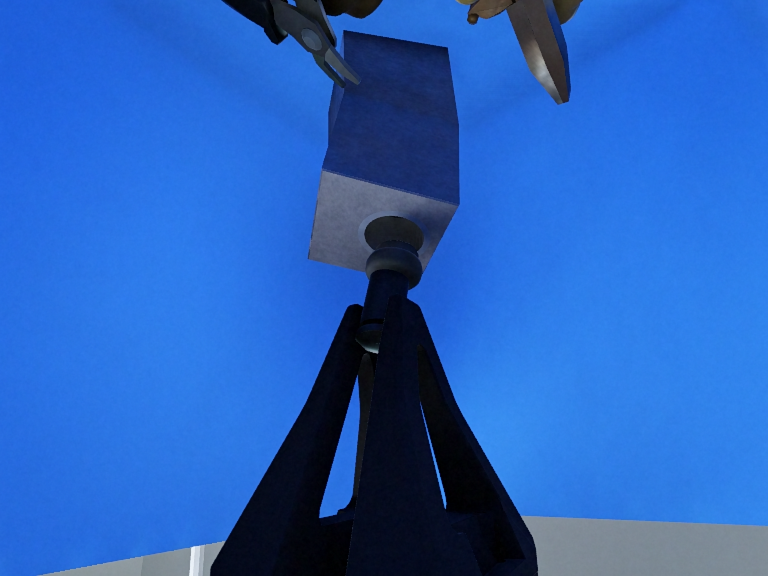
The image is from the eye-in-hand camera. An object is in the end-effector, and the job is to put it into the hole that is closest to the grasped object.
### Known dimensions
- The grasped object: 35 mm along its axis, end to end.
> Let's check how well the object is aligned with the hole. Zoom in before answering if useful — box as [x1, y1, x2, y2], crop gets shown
[330, 180, 460, 310]
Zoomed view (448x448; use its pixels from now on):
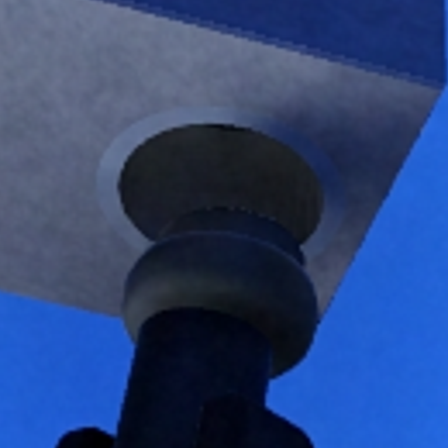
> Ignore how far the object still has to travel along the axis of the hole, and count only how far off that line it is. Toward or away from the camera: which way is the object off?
Toward the camera
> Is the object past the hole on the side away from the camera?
No
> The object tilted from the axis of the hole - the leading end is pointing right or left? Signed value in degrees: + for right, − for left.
+1.5
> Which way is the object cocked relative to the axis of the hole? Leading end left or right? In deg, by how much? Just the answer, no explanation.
1.5° right
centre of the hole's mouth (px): [221, 198]
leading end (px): [230, 248]
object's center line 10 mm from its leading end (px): [219, 328]
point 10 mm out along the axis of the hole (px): [212, 271]
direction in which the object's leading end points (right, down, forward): [0.13, -0.80, 0.59]
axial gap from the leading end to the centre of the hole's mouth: 8.6 mm
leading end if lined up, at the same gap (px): [213, 260]
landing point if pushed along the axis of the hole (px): [237, 186]
